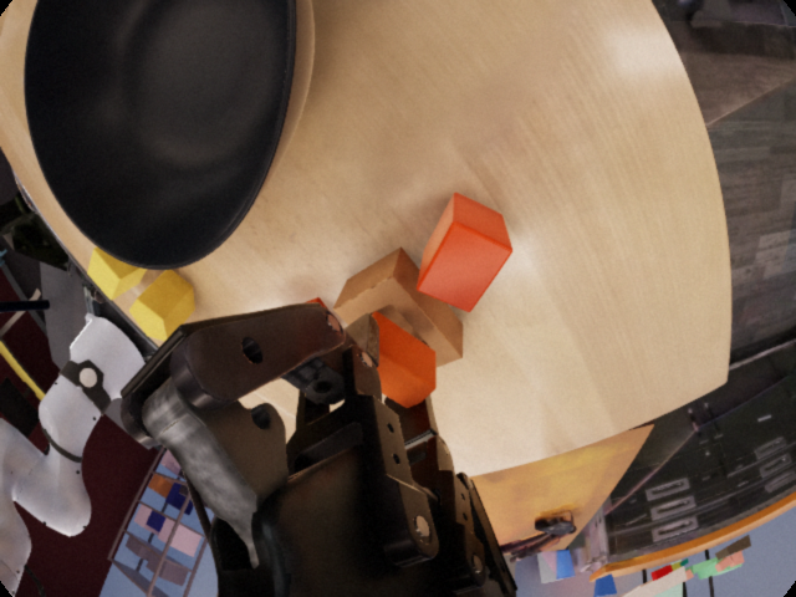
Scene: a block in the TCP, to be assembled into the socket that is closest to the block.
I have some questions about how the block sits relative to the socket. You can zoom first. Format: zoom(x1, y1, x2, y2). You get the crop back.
zoom(270, 230, 480, 440)
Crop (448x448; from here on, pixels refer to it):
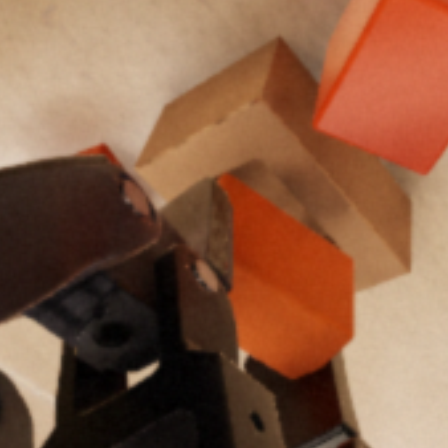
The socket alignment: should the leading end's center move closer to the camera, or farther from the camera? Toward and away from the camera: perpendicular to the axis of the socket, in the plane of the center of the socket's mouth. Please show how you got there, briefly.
Leading end at (267, 242), socket at (271, 231)
Gap along the axis ≈ 12.3 mm
Pushed straight in, it lands at (276, 206)
Its miss has a component of 24.9 px closer to the camera
Scale that way ≈ 2.93 px/mm
Offset = 24.9 / 2.93 = 8.5 mm
Final answer: Farther
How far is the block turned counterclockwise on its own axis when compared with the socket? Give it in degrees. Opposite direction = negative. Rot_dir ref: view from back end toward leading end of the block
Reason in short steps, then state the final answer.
Across its leading end, its midline runs from (200, 196) to (331, 284)
Matched to the socket, that would run from (217, 182) to (314, 297)
So it's rolled about 17° counterclockwise
Final answer: 17
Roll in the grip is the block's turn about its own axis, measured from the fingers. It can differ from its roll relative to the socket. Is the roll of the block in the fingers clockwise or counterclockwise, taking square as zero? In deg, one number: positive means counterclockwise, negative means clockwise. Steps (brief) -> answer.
Across its leading end, its midline runs from (200, 196) to (331, 284)
Square in the fingers, that would run from (220, 180) to (311, 298)
So it's rolled about 20° counterclockwise
Final answer: 20
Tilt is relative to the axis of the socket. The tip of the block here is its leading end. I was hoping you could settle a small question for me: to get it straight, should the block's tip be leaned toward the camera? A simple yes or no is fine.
Yes
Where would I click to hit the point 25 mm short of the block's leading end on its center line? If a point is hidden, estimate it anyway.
(254, 312)
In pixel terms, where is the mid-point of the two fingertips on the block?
(245, 276)
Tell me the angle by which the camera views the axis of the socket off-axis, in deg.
45°
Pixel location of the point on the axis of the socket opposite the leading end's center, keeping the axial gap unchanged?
(263, 266)
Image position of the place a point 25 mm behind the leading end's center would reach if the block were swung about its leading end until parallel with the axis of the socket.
(248, 328)
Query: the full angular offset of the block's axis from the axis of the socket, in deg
12°
